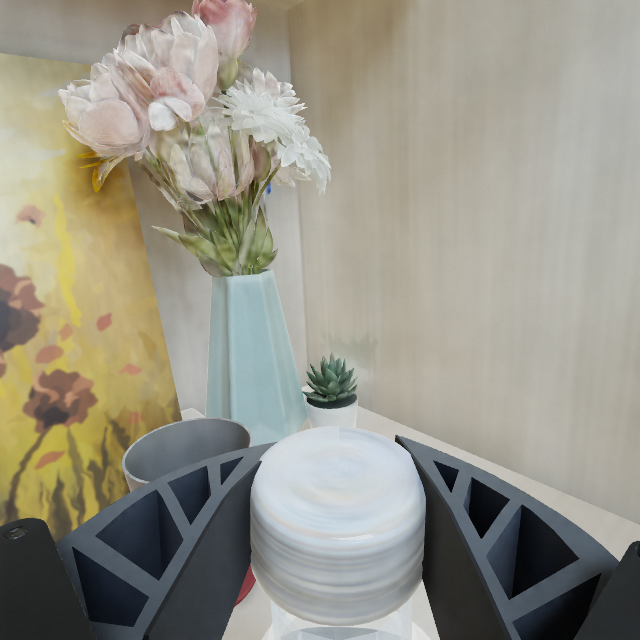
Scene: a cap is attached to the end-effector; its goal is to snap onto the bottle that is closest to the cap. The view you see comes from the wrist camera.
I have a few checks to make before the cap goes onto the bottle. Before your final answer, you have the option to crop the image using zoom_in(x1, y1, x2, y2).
zoom_in(230, 330, 540, 640)
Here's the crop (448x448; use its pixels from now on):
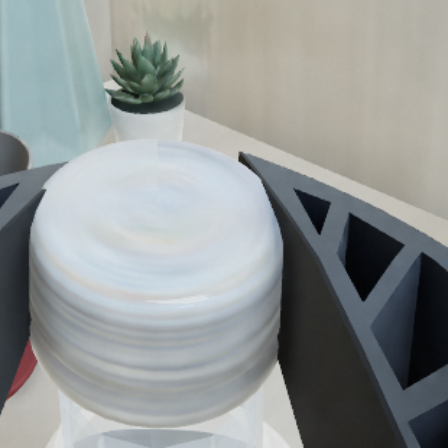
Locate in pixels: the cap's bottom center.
(154, 309)
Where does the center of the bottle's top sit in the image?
(157, 359)
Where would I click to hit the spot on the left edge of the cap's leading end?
(28, 310)
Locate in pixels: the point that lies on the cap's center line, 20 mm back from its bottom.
(156, 208)
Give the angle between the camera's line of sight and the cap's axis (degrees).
44.3°
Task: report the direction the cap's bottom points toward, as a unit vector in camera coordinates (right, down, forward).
[0.00, 0.94, 0.33]
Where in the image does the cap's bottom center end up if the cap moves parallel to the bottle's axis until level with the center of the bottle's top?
(157, 369)
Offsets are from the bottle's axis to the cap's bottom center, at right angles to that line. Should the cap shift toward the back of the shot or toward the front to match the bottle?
Toward the back
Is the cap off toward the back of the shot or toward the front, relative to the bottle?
Toward the front
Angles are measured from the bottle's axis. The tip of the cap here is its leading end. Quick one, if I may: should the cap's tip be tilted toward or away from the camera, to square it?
Toward
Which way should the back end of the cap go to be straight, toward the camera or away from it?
Away from the camera, by 4.6°.
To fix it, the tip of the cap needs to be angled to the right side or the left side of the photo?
It needs to be angled to the right side.
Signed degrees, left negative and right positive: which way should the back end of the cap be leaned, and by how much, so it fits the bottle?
-3.0°
